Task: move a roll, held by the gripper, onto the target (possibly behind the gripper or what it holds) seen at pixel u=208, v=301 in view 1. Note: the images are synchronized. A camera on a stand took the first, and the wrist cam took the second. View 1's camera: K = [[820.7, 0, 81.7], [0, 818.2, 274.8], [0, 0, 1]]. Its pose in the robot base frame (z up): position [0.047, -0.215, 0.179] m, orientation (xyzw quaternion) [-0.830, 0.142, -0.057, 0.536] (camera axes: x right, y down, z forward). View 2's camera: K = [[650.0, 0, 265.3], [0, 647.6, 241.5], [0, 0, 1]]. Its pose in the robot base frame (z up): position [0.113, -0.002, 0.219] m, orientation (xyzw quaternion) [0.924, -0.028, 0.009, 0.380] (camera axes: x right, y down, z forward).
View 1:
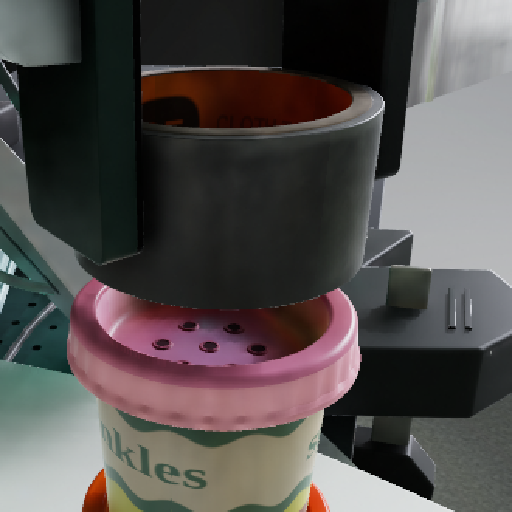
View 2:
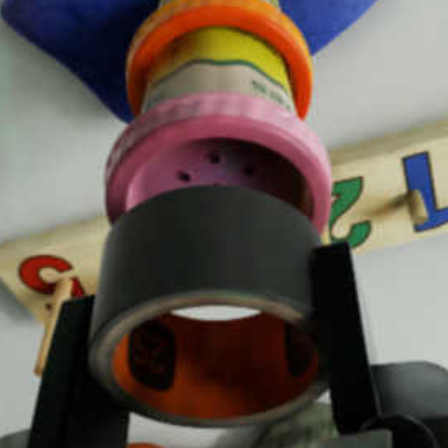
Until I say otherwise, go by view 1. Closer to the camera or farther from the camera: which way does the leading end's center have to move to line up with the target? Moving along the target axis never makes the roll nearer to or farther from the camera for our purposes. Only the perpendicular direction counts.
Farther

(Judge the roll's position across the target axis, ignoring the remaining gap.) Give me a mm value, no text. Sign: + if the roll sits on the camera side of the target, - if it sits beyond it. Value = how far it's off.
3.6

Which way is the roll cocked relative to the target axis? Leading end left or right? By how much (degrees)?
1° left

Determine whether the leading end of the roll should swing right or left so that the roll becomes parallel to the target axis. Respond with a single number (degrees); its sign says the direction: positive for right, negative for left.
1
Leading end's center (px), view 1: (214, 247)
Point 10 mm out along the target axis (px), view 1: (209, 249)
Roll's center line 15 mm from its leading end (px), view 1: (218, 160)
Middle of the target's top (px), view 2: (218, 214)
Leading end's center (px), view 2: (215, 265)
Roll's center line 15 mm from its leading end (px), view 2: (215, 322)
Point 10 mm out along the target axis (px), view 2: (217, 246)
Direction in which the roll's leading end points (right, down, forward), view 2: [-0.05, -0.72, 0.69]
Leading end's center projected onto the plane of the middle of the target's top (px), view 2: (216, 226)
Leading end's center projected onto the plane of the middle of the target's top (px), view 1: (213, 311)

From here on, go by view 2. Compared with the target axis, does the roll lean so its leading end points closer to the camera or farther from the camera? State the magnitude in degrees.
1° closer
